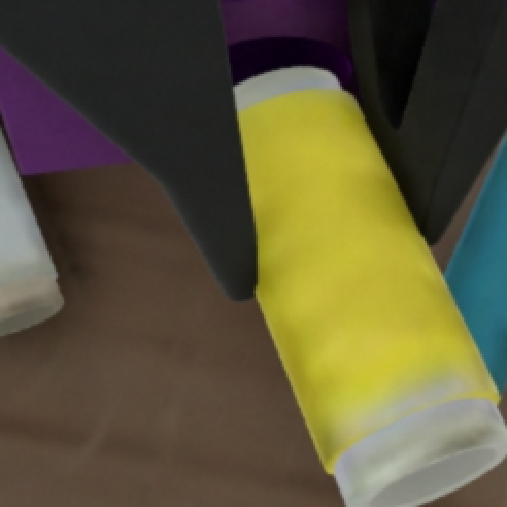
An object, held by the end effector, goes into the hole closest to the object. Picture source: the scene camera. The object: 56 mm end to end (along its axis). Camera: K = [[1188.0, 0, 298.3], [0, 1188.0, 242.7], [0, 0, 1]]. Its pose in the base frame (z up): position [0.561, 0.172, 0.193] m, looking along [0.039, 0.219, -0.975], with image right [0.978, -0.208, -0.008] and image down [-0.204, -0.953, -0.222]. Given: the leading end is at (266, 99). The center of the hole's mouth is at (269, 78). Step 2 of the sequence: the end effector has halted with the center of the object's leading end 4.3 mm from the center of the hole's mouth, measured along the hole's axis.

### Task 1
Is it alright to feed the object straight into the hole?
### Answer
No. Swing the object's back end 12° left and 8° towards the camera, pivoting on its leading end. Shift the object 0.8 mm right. Then push it straight in.
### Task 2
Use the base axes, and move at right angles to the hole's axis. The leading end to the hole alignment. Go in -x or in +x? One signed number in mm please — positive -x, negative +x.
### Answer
-0.7
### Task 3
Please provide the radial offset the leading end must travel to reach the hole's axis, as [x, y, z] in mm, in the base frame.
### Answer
[0.7, -0.1, 0.0]
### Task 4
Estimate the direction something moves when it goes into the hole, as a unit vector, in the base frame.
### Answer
[0.07, 0.86, -0.51]
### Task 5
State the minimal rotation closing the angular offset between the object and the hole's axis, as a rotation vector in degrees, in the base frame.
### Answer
[-9, -6, -11]
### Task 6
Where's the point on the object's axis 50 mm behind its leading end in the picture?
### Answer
(418, 432)
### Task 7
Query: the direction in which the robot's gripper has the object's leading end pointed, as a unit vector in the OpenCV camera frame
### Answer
[-0.33, -0.76, 0.56]
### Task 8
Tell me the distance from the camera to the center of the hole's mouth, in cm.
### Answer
15.6 cm
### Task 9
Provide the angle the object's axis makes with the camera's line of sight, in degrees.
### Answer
49°
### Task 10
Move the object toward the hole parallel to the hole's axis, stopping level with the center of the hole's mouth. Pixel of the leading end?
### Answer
(263, 78)
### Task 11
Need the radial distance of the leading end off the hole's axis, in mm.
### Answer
0.8 mm
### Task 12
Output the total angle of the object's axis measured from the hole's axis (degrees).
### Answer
15°
